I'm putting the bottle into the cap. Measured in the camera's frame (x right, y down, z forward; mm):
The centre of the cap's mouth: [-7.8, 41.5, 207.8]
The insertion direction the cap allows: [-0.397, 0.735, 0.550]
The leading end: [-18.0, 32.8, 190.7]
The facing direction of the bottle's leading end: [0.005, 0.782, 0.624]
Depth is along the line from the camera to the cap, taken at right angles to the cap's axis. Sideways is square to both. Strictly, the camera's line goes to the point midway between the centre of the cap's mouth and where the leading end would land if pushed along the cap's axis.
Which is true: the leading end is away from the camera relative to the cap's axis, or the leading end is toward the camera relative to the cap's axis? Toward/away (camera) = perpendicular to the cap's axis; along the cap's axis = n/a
Toward
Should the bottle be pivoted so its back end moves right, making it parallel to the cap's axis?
Yes
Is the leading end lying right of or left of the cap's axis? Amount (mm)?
Left, 13 mm
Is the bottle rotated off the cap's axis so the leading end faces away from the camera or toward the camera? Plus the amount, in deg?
Away, 10°
